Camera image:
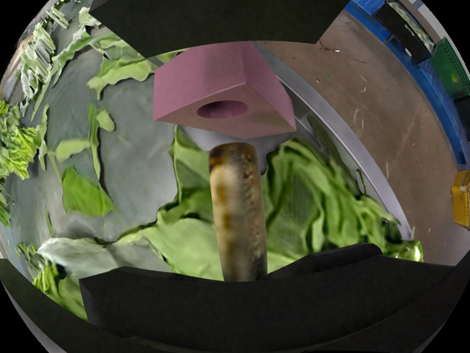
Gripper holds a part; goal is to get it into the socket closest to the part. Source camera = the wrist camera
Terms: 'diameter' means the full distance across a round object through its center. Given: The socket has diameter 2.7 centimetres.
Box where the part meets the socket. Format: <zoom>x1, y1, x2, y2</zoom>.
<zoom>120, 60, 390, 330</zoom>
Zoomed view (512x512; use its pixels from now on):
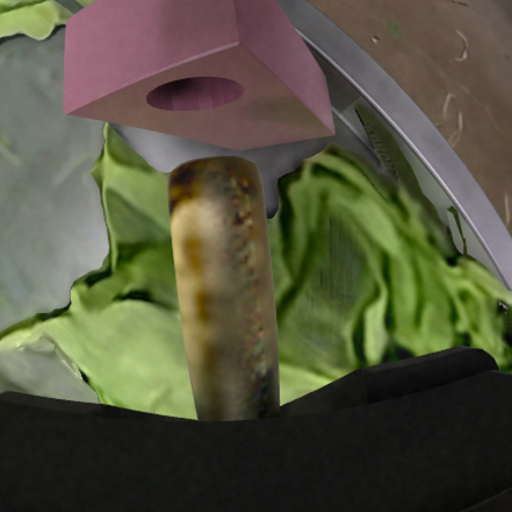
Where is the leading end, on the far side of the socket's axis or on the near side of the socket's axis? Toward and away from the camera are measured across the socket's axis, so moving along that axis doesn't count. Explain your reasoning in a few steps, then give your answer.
Leading end at x=212, y=165, socket at x=195, y=96
Gap along the axis ≈ 19.4 mm
Pushed straight in, it lands at x=205, y=97
Its miss has a component of 2.7 px to the far side
Scale that way ≈ 1.17 px/mm
Offset = 2.7 / 1.17 = 2.3 mm
Answer: far side
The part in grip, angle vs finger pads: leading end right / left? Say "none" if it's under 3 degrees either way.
none
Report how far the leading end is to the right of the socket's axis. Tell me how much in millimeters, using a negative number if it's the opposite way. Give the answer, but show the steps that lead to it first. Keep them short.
Leading end at x=212, y=165, socket at x=195, y=96
Gap along the axis ≈ 19.4 mm
Pushed straight in, it lands at x=205, y=97
Its miss has a component of 9.9 px right
Scale that way ≈ 3.6 px/mm
Offset = 9.9 / 3.6 = 2.8 mm
Answer: 2.8
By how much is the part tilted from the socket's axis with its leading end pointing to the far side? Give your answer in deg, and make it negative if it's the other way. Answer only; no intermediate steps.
5
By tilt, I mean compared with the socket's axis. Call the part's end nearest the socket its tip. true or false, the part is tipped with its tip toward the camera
false
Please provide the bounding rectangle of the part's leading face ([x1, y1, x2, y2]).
[169, 153, 255, 174]
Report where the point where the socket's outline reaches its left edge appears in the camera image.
x=146, y=102
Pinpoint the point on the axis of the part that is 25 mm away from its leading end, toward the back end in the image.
x=222, y=257
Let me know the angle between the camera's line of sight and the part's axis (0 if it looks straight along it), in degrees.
78
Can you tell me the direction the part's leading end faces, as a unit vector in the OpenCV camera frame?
[-0.11, -0.99, 0.04]
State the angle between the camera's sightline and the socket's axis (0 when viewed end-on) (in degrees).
70
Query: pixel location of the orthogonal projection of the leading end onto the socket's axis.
x=202, y=164
